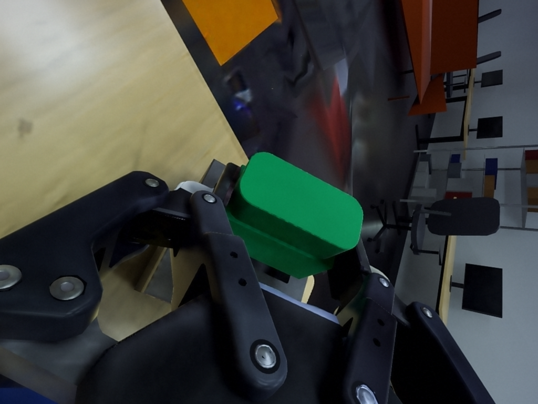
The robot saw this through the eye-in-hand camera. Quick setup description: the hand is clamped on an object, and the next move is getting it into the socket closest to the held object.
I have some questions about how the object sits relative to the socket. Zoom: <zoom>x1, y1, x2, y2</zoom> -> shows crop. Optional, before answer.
<zoom>160, 140, 380, 360</zoom>
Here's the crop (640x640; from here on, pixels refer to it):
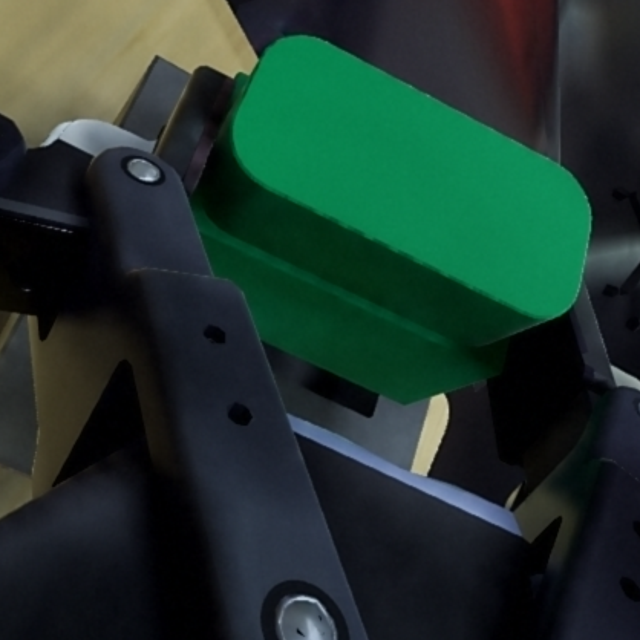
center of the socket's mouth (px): [272, 290]
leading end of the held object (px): [298, 279]
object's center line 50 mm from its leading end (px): [400, 193]
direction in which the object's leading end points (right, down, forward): [-0.34, 0.38, 0.86]
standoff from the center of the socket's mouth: 9 mm
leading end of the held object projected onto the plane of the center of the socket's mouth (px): [281, 286]
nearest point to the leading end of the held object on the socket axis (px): [289, 283]
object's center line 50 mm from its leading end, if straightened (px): [424, 226]
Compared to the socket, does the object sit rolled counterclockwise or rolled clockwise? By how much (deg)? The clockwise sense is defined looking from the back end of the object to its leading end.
clockwise, 1°
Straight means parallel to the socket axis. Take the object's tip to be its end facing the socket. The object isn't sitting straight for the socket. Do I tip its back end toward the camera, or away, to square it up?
Away
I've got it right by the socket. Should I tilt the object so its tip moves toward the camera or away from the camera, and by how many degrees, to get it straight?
Tip toward the camera, 2°
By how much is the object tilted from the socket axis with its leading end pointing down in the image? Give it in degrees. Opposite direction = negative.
7
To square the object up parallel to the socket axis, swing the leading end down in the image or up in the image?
up
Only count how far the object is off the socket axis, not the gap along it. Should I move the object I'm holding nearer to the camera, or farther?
I should move it nearer.
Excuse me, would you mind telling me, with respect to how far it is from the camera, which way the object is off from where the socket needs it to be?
Too far from the camera
